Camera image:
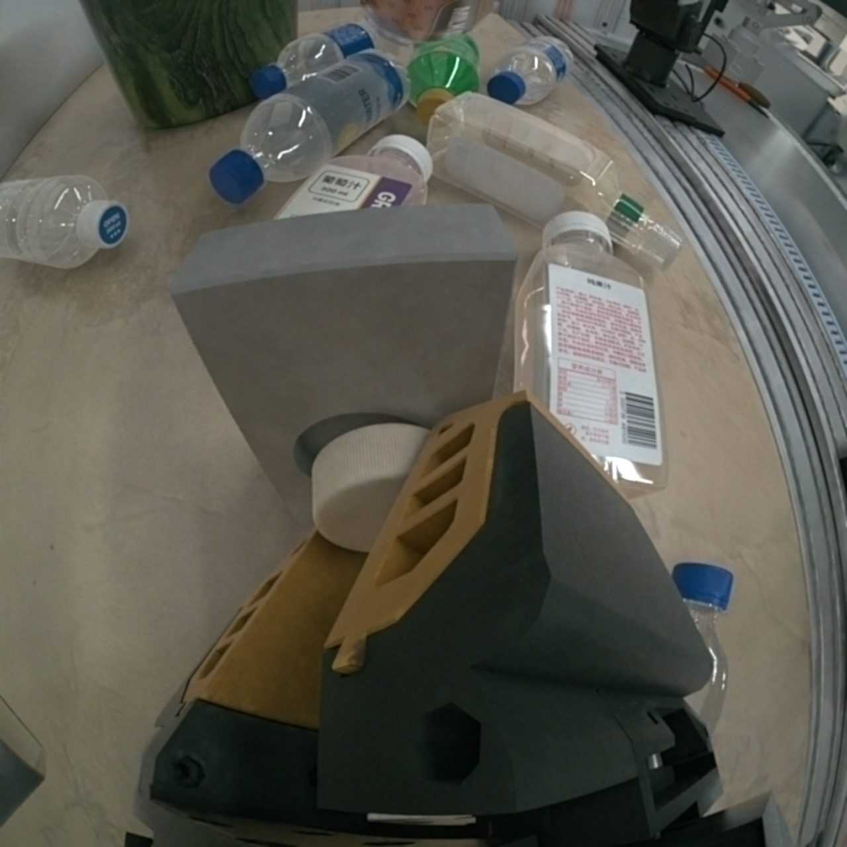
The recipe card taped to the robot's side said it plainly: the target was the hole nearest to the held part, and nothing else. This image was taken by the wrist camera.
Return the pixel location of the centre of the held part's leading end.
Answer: [385, 473]
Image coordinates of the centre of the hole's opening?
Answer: [365, 457]
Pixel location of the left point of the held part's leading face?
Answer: [312, 477]
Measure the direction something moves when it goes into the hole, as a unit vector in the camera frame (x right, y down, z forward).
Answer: [-0.09, -0.80, 0.60]
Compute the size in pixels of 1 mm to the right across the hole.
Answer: 4.0
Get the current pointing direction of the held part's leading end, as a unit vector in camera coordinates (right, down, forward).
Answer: [-0.15, -0.73, 0.67]
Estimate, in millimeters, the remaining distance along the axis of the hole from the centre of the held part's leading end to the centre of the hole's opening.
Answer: 4 mm
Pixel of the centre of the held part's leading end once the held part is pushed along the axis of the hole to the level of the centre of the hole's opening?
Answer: [384, 458]
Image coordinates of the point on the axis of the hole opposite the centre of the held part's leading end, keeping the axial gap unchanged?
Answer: [365, 472]
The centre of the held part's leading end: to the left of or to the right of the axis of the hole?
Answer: Right
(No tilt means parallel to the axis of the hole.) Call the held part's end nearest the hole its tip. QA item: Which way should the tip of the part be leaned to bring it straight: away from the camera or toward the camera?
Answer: The tip should be leaned 6° toward the camera.
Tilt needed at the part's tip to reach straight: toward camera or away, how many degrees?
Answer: Toward, 6°
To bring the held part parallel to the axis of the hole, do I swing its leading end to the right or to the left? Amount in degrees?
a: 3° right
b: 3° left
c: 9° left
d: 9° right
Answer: a
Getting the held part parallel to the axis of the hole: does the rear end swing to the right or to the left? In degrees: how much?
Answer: 3° left
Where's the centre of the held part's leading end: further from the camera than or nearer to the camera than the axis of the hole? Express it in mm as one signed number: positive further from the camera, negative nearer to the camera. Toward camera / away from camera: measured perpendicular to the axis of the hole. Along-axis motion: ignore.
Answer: 0
